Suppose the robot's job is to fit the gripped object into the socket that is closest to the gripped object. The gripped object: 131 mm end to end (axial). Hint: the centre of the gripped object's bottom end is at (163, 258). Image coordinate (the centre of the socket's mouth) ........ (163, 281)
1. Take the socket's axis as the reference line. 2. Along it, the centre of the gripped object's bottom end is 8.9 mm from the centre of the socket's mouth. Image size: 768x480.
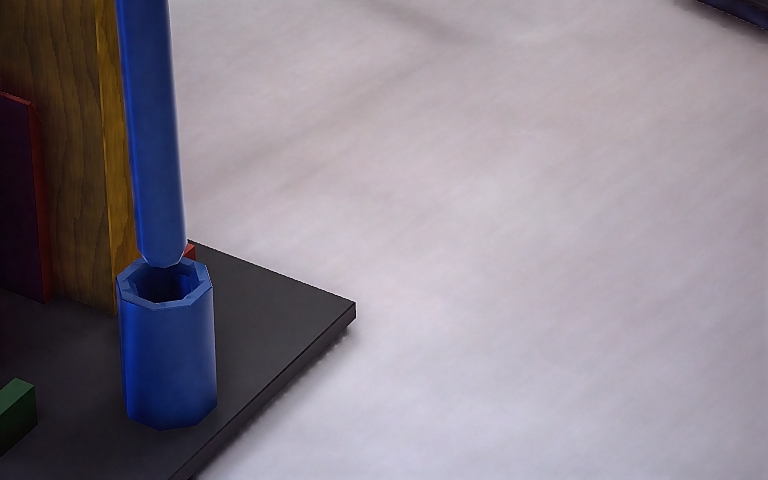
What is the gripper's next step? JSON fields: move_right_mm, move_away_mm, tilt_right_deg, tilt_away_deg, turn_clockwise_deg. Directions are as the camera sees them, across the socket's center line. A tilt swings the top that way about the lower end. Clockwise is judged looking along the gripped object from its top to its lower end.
{"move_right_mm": -0.2, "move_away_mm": 4.6, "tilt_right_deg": 2, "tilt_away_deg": 0, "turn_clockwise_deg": 0}
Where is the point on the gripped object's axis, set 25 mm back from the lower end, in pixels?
(154, 151)
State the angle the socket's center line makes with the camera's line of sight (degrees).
54
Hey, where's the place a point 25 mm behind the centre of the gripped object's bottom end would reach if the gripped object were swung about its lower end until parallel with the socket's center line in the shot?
(157, 150)
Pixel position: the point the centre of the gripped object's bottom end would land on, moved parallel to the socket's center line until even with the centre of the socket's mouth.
(165, 295)
